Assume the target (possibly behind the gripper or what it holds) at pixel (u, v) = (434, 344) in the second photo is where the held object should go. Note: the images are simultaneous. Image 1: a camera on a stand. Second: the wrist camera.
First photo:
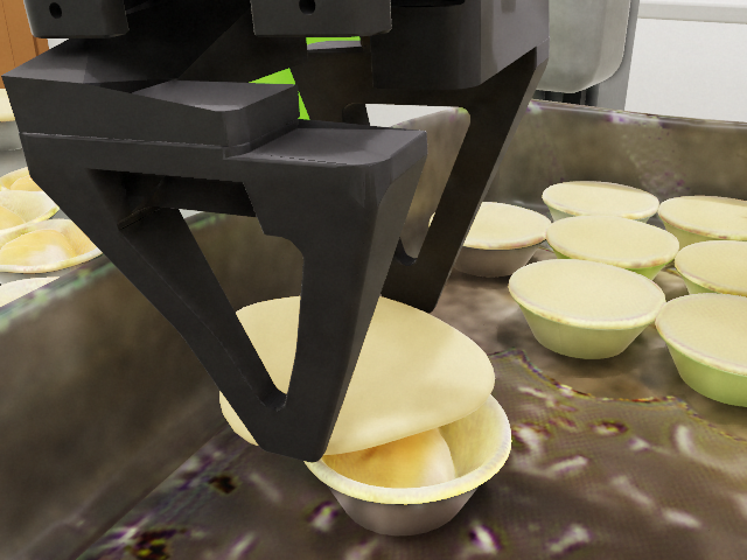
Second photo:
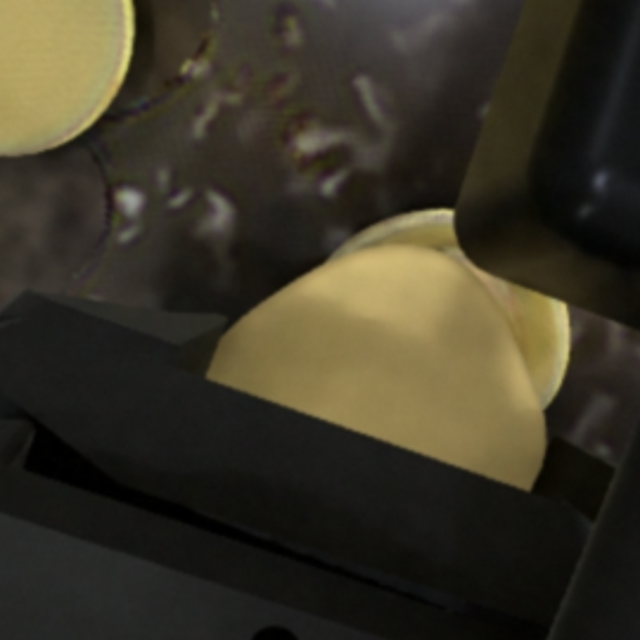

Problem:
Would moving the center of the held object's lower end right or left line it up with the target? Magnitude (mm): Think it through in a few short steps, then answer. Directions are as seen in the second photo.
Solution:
Leading end at (379, 408), target at (434, 344)
Gap along the axis ≈ 4.7 mm
Pushed straight on, it lands at (379, 398)
Its miss has a component of 56.2 px left
Scale that way ≈ 4.99 px/mm
Offset = 56.2 / 4.99 = 11.3 mm
Final answer: right, 11.3 mm
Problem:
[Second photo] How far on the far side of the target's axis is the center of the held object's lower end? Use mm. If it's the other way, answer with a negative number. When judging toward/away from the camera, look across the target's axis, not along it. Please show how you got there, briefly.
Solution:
The second photo: leading end at (379, 408), target at (434, 344)
The first photo: leading end at (355, 376), target at (400, 418)
Let g be the gap along the axis, d the offset away from the second photo's camera, and s the offset to the right in the second photo
s ≈ -11.3 mm
In the second photo it looks 11.4 mm out along the axis: 0.37 g + 0.93 d + 0.08 s = 11.4
In the first photo it looks 10.1 mm out along the axis: 0.82 g - 0.02 d - 0.58 s = 10.1
Solving: g = 4.6 mm, d = 11.4 mm
Final answer: 11.4
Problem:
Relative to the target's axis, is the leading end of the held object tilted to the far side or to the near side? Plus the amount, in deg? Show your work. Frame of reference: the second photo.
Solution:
Leading end at (379, 408)
10 mm back along its center line: (378, 434)
If it were straight, that would be at (378, 431)
The difference has a component of 2.9 px to the far side
At about 4.91 px/mm, that's 2.9 / 4.91 = 0.6 mm
Its back end leans asin(0.6 / 10) = 3° that way, so its leading end points to the near side
Final answer: near side, 3°
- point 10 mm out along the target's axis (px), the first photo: (400, 383)
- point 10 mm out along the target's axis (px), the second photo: (436, 363)
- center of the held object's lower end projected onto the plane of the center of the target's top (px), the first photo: (355, 392)
